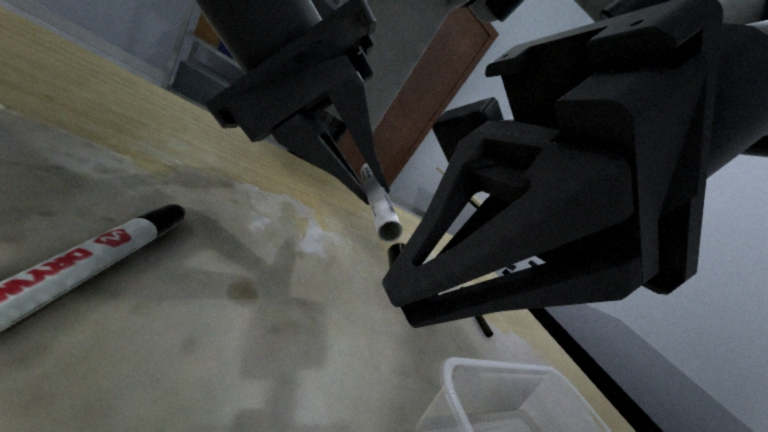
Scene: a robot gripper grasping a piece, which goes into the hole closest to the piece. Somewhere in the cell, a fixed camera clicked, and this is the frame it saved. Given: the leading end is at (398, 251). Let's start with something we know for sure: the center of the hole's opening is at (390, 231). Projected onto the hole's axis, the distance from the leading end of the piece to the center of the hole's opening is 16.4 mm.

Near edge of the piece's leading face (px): (395, 242)
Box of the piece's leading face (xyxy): [387, 242, 410, 260]
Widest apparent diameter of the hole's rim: 22 px
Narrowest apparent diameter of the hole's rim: 18 px
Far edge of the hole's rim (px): (393, 240)
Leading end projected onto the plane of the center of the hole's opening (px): (392, 234)
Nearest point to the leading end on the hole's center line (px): (396, 249)

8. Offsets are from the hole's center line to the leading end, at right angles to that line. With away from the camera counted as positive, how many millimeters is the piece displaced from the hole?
1.9 mm

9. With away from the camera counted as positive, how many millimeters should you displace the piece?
-1.9 mm

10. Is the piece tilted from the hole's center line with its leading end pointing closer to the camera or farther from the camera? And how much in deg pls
Closer, 1.0°

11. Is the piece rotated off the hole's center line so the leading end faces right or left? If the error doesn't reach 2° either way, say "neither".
Right
